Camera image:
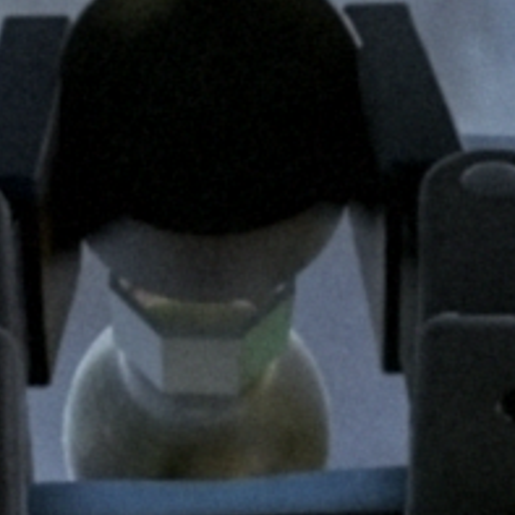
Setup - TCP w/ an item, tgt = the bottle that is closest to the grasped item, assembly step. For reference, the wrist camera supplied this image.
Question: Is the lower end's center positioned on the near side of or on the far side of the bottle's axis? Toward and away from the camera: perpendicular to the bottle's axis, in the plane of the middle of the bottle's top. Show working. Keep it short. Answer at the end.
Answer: Lower end at (208,169), bottle at (203,255)
Gap along the axis ≈ 31.9 mm
Pushed straight on, it lands at (206,309)
Its miss has a component of 54.3 px to the near side
Scale that way ≈ 6.92 px/mm
Offset = 54.3 / 6.92 = 7.8 mm
So: near side
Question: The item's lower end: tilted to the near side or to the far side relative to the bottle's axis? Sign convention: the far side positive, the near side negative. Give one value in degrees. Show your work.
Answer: If it were straight, the item would be seen about 33° from end-on
It's seen about 26° from end-on
Its tail end leans 33 - 26 = 7° to the near side, so its lower end points to the far side
So: 7
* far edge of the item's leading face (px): (209,45)
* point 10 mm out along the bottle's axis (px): (203,214)
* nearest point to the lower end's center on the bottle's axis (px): (204,110)
